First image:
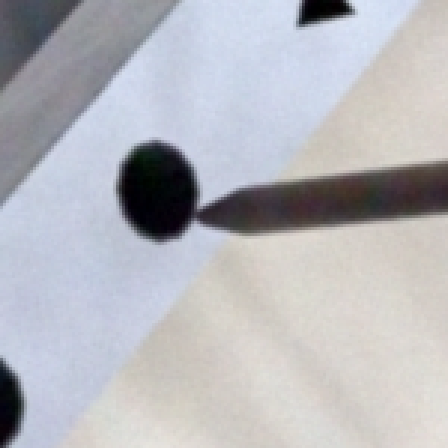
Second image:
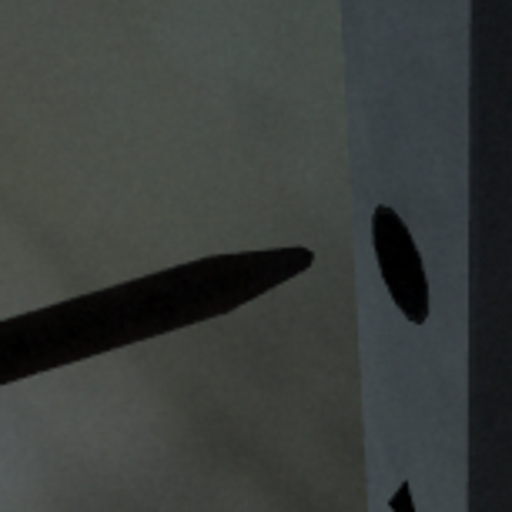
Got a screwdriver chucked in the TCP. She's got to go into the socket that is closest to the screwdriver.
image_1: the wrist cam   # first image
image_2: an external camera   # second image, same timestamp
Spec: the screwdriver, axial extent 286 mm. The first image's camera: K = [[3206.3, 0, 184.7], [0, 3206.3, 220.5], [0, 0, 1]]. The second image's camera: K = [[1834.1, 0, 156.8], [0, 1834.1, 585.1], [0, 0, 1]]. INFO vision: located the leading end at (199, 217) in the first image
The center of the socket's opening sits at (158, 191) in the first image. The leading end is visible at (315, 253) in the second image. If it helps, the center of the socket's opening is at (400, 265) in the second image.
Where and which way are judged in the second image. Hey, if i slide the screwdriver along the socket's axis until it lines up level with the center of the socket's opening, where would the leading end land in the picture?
(385, 228)
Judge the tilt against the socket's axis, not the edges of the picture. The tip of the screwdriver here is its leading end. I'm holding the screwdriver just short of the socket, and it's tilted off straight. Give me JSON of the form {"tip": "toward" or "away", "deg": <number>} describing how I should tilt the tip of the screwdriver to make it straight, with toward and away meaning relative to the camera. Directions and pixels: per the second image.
{"tip": "toward", "deg": 3}
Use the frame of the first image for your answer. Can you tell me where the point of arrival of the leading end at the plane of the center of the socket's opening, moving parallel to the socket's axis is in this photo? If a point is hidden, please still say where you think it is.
(162, 224)
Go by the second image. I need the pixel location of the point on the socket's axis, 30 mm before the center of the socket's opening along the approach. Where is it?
(70, 388)
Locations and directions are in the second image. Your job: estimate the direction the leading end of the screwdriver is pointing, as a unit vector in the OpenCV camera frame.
[0.92, -0.32, 0.22]
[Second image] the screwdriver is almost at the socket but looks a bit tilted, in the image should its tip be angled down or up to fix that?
its tip should be angled up.
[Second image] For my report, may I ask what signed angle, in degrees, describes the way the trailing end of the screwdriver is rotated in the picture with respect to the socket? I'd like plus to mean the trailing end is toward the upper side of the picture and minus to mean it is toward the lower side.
+3°
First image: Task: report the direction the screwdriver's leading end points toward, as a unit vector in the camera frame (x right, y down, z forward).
[-0.54, 0.07, 0.84]
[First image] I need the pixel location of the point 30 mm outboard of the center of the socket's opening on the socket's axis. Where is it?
(341, 156)
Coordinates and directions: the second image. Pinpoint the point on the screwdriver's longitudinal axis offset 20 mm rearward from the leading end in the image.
(94, 323)
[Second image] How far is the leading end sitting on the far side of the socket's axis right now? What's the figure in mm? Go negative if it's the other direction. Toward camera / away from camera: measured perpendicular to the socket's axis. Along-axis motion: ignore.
0.5
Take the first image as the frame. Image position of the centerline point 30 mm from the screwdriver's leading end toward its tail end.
(374, 195)
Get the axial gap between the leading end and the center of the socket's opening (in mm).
6.5 mm
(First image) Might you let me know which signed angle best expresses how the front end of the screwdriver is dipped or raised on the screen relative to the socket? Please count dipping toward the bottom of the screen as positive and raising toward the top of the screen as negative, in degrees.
-2°
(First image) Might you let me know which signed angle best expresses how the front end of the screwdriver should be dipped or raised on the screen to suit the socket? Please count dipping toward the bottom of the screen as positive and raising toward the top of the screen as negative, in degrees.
+2°
